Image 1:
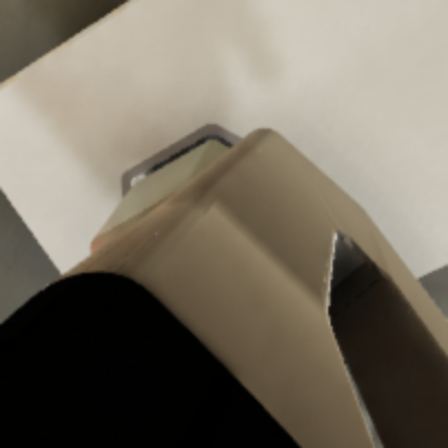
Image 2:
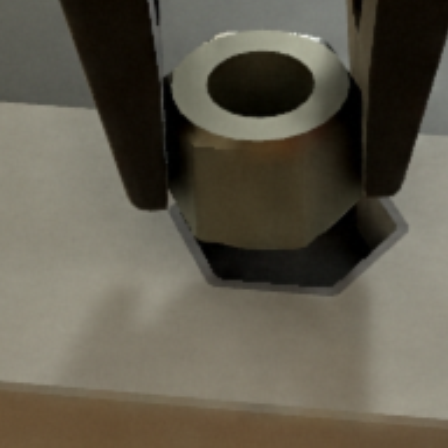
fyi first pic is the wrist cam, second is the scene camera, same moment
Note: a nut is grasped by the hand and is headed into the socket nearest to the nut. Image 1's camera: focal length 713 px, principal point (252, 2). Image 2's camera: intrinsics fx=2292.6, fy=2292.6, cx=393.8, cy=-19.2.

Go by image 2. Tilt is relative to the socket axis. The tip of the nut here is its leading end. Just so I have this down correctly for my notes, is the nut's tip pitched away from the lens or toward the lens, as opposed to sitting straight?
Away
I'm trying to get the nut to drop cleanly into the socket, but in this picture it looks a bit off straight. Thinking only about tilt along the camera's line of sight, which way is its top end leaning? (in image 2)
Toward the camera
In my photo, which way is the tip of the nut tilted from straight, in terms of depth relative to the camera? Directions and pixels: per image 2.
Away from the camera
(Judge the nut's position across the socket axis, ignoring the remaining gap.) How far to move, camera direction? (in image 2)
1.2 mm away from the camera.
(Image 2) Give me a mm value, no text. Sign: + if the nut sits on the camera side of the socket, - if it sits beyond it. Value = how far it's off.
1.2
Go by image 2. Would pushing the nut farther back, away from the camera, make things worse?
No
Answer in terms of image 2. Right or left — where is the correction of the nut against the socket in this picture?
Right
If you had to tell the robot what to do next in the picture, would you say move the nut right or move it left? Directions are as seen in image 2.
I'd say move it right.
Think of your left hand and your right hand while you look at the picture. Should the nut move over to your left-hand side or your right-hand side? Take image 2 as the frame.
It should move over to the right-hand side.
